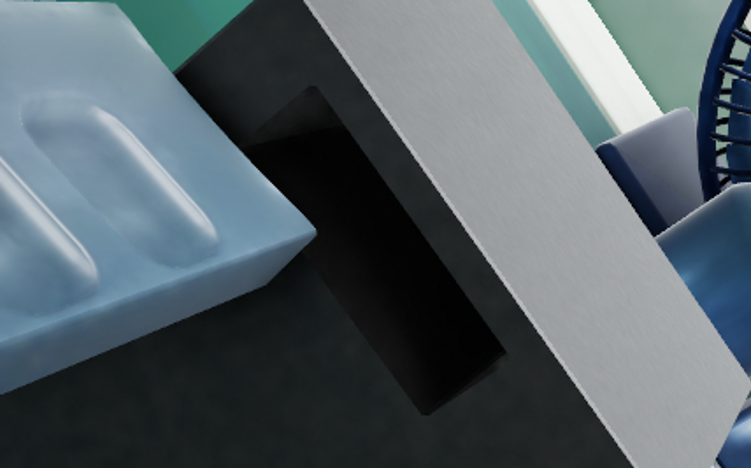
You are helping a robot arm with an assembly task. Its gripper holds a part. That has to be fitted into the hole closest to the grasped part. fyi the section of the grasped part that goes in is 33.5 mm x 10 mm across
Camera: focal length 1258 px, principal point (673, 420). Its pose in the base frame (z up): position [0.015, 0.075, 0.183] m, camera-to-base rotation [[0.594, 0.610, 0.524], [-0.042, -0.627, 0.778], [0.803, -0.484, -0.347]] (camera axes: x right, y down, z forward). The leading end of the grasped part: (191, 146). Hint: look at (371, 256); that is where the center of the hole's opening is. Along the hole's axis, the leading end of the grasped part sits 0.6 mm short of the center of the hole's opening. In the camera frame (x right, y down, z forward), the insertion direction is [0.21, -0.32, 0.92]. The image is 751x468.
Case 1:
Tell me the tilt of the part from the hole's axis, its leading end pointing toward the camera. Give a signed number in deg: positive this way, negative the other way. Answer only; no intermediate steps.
-2
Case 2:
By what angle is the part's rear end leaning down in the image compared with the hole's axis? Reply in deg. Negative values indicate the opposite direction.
-1
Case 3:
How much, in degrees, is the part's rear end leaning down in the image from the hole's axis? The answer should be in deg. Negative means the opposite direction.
-1
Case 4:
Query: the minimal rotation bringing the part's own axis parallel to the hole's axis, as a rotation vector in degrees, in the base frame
[2, -1, 0]
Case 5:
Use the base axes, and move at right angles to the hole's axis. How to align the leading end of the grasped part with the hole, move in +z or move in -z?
+z
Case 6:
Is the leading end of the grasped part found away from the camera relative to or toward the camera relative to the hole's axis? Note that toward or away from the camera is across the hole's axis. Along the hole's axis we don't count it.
Away
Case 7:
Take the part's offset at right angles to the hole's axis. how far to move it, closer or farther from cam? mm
closer, 16 mm
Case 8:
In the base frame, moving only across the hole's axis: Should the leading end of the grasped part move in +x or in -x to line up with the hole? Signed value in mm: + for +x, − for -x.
20
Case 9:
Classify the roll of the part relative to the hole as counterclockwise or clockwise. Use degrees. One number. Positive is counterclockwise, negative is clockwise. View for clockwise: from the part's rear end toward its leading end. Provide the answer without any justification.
6
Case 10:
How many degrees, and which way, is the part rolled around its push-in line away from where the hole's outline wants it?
6° counterclockwise.
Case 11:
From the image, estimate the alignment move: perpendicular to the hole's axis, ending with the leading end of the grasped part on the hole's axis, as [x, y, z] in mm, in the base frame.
[19.5, -8.9, 10.1]
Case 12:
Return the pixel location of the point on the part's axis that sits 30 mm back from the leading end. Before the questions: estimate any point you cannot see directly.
(16, 178)
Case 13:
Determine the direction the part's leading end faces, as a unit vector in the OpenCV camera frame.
[0.17, -0.30, 0.94]
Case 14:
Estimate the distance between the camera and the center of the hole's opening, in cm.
14.8 cm
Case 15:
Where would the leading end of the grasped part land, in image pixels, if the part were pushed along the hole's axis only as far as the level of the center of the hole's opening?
(195, 146)
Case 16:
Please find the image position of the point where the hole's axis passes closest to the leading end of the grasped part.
(368, 257)
